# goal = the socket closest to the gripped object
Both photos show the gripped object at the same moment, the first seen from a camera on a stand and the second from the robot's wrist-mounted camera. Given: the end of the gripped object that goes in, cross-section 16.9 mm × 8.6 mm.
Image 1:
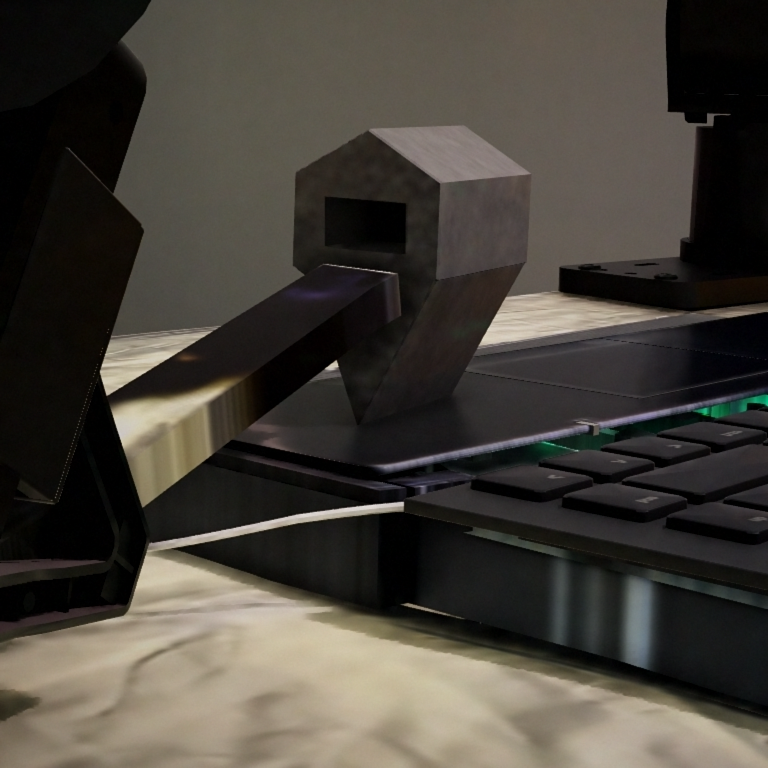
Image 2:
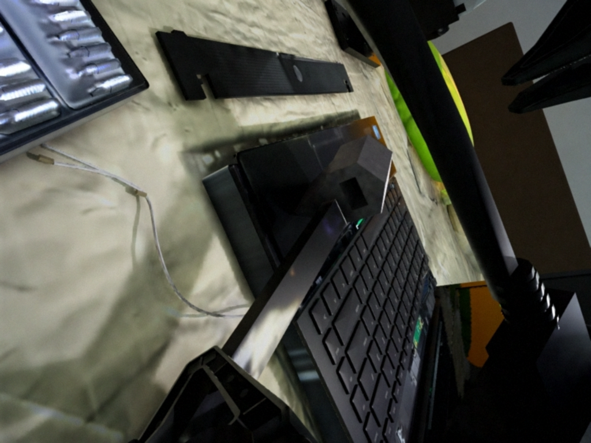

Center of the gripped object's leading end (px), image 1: [363, 288]
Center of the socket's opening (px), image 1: [364, 225]
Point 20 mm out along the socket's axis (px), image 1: [315, 231]
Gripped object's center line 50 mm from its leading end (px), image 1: [236, 371]
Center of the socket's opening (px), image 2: [353, 194]
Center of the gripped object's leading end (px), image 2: [335, 213]
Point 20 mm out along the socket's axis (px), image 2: [347, 211]
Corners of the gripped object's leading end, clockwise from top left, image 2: [322, 201], [335, 198], [348, 224], [335, 226]
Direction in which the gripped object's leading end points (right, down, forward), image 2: [0.42, -0.58, 0.70]
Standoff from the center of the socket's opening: 7.5 mm
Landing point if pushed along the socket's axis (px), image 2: [337, 206]
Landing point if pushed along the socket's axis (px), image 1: [380, 285]
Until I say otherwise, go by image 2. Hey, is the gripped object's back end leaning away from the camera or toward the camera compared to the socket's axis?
Away
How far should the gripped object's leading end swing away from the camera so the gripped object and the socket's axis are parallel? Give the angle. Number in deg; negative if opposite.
+9
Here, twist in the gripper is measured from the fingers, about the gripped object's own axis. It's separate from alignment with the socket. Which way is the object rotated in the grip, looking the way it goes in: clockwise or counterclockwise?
clockwise
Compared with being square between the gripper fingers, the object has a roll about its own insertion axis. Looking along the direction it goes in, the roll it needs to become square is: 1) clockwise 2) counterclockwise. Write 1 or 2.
2
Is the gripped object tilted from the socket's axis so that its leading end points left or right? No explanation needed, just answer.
Right
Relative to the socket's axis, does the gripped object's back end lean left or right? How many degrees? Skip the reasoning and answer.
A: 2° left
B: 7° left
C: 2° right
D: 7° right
B
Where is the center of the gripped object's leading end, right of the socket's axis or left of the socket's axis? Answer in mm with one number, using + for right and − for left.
-5.7
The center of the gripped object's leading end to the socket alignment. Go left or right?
Right
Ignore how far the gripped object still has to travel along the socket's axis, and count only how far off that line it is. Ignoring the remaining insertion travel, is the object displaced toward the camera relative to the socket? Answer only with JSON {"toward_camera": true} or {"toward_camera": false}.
{"toward_camera": false}
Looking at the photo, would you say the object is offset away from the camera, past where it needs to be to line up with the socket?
Yes
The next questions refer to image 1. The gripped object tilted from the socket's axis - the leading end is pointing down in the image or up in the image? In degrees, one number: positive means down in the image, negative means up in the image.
-11
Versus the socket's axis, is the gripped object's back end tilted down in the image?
Yes
